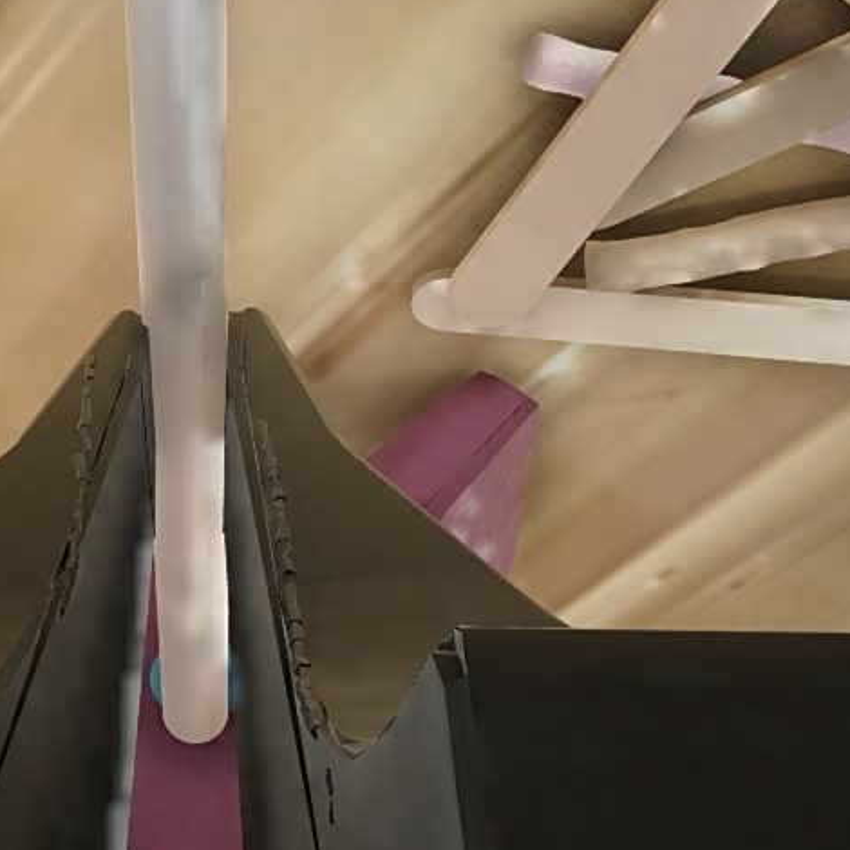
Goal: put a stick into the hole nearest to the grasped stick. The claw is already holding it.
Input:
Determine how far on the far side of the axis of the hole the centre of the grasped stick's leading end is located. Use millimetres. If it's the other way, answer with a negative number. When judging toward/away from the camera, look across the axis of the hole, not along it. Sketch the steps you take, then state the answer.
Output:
Leading end at (195, 714), hole at (199, 677)
Gap along the axis ≈ 2.3 mm
Pushed straight in, it lands at (195, 726)
Its miss has a component of 49.3 px to the near side
Scale that way ≈ 7.97 px/mm
Offset = 49.3 / 7.97 = 6.2 mm
Answer: -6.2
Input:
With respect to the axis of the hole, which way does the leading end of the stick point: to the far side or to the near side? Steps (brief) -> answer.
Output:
If it were straight, the stick would be seen about 33° from end-on
It's seen about 29° from end-on
Its back end leans 33 - 29 = 4° to the near side, so its leading end points to the far side
Answer: far side
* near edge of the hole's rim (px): (200, 712)
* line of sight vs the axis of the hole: 34°
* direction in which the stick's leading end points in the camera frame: [0.03, 0.72, 0.70]
